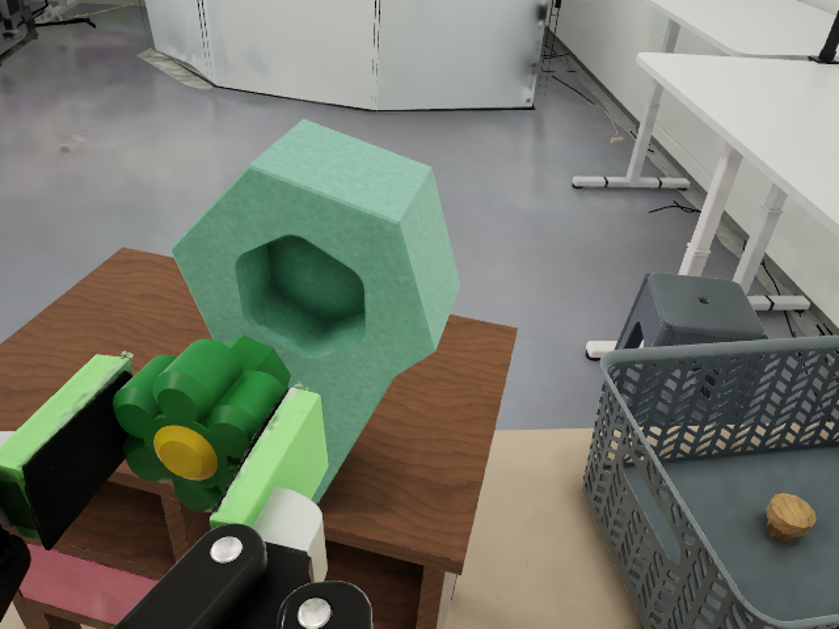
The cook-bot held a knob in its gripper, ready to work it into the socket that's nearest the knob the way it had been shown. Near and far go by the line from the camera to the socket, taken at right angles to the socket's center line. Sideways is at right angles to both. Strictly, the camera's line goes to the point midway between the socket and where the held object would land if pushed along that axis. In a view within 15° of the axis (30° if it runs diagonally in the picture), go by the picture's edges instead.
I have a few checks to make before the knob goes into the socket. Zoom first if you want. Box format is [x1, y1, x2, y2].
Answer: [50, 190, 470, 610]
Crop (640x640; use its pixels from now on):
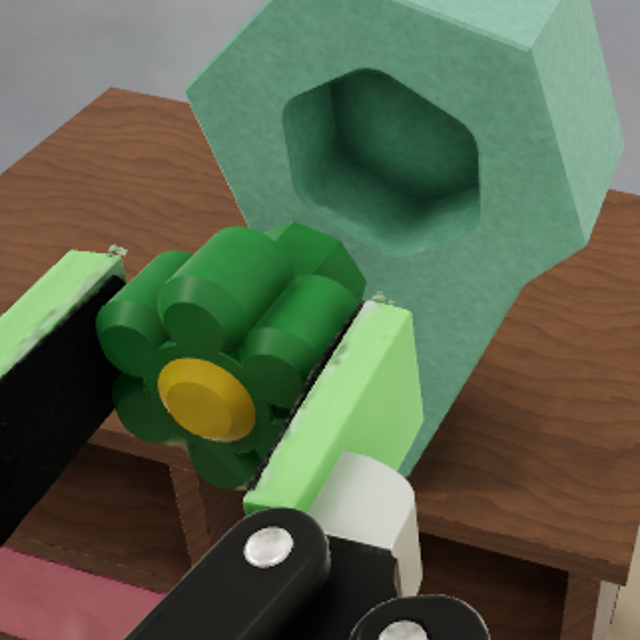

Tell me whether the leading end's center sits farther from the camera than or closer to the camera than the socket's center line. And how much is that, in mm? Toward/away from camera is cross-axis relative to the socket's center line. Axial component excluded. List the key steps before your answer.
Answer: Leading end at (308, 276), socket at (381, 168)
Gap along the axis ≈ 30.9 mm
Pushed straight in, it lands at (379, 175)
Its miss has a component of 7.3 px farther from the camera
Scale that way ≈ 3.96 px/mm
Offset = 7.3 / 3.96 = 1.8 mm
=> Farther, 1.8 mm

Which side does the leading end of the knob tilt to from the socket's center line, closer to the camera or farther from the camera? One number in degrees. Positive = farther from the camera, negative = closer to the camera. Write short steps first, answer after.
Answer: Leading end at (308, 276)
30 mm back along its center line: (213, 391)
If it were straight, that would be at (215, 405)
The difference has a component of 9.5 px closer to the camera
At about 4.15 px/mm, that's 9.5 / 4.15 = 2.3 mm
Its tail end leans asin(2.3 / 30) = 4° that way, so its leading end points farther from the camera
=> 4

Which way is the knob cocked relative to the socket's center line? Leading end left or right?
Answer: Right
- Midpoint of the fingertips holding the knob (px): (265, 321)
